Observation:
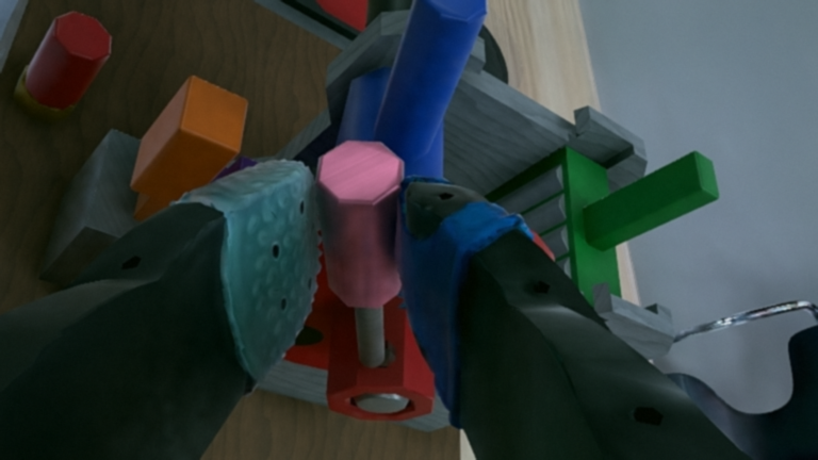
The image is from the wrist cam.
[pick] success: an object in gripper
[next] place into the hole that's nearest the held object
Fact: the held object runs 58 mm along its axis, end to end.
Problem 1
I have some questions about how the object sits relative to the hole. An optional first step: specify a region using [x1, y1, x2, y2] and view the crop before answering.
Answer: [310, 270, 460, 420]
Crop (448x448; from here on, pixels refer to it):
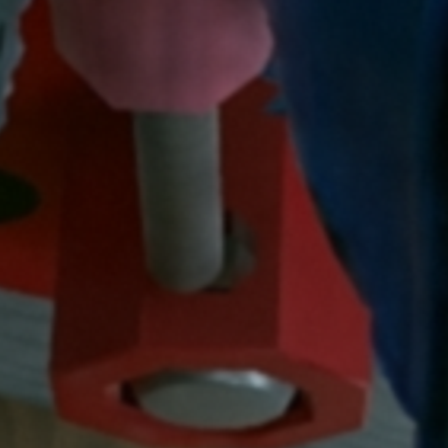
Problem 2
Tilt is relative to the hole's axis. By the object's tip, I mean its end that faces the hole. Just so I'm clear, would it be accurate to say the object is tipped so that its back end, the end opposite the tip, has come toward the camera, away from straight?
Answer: No
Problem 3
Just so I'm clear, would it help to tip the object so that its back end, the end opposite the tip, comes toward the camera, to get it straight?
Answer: Yes
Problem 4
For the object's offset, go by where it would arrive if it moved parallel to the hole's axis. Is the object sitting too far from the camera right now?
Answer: No
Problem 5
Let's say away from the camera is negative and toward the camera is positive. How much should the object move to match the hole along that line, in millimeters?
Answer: -1.8 mm
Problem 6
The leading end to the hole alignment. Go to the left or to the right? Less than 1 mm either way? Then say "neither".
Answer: right
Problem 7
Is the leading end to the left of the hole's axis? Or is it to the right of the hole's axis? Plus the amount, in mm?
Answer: left, 1.9 mm
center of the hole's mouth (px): (212, 250)
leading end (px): (185, 271)
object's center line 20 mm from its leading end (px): (175, 117)
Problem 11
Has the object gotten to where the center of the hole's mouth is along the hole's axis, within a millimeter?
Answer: yes
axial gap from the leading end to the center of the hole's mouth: 0.9 mm
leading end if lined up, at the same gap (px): (212, 245)
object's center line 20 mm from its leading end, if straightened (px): (180, 147)
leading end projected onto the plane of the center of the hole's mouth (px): (185, 276)
